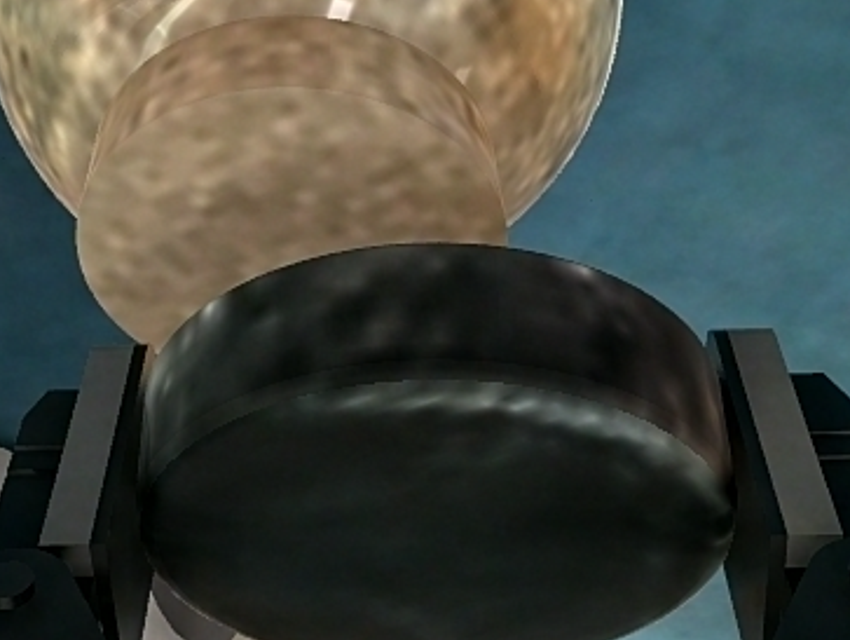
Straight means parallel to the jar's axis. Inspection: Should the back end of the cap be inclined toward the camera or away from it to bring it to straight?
The back end should be inclined 6.3° toward the camera.
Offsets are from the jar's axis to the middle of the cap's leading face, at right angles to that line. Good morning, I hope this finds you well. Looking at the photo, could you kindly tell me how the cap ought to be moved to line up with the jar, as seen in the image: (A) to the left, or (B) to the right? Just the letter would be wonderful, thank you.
A
